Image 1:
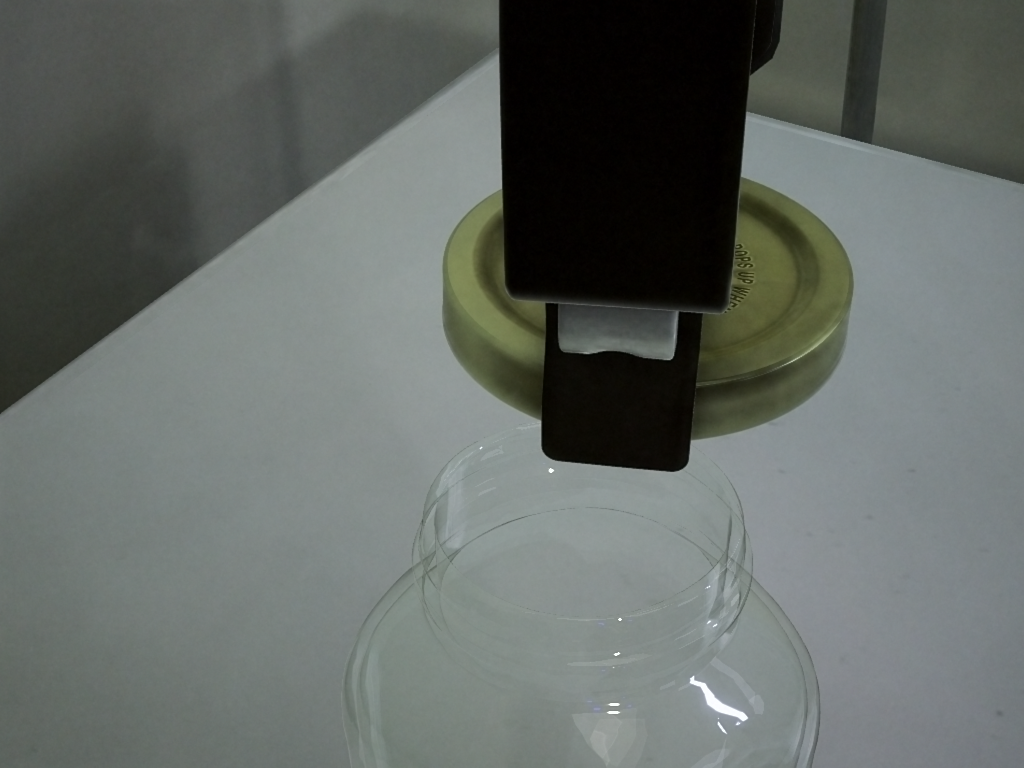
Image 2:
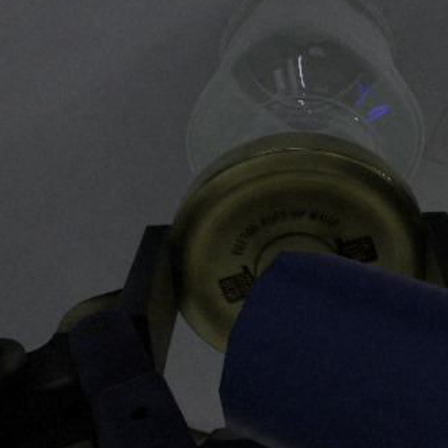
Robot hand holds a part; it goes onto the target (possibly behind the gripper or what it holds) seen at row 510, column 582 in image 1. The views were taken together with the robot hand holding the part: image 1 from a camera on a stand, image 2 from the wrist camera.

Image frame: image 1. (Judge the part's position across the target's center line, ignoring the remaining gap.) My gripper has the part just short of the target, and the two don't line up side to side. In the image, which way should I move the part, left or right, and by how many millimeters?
Left, 9.4 mm
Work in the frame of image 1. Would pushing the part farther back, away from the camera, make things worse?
No
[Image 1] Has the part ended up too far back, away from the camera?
No
